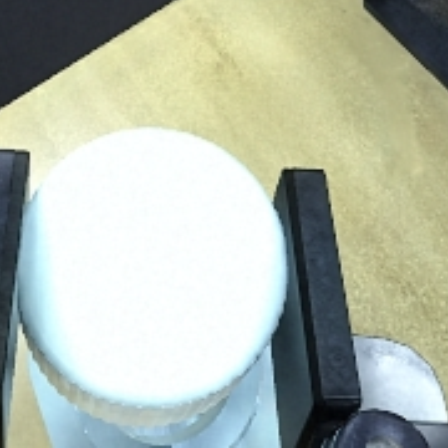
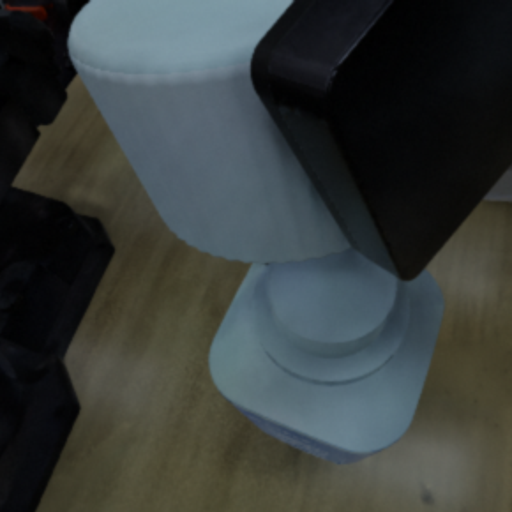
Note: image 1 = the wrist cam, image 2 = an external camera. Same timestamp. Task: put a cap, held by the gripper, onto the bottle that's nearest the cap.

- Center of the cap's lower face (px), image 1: [145, 288]
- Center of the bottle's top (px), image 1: [153, 354]
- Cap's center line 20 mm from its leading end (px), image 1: [152, 256]
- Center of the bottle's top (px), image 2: [331, 281]
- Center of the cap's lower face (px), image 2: [298, 156]
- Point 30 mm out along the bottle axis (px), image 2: [336, 184]
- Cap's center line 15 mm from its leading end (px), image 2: [273, 29]
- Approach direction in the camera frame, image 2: [0.04, 0.39, 0.92]
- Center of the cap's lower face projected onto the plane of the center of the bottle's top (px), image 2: [306, 275]
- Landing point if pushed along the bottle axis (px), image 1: [179, 337]

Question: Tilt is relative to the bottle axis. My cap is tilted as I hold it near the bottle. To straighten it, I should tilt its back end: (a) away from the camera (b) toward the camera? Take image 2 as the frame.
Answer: b

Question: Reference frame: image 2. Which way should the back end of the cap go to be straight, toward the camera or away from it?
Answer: Toward the camera, by 12°.

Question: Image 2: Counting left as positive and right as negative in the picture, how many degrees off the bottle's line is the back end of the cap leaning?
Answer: 8°

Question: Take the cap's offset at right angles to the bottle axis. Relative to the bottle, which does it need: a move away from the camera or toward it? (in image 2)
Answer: toward

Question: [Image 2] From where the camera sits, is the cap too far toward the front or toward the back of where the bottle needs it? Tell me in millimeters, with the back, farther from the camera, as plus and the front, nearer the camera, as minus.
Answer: +1.6 mm

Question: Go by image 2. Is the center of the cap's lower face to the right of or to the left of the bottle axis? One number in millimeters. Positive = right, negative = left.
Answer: -5.4

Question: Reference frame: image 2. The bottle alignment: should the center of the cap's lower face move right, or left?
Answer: Right
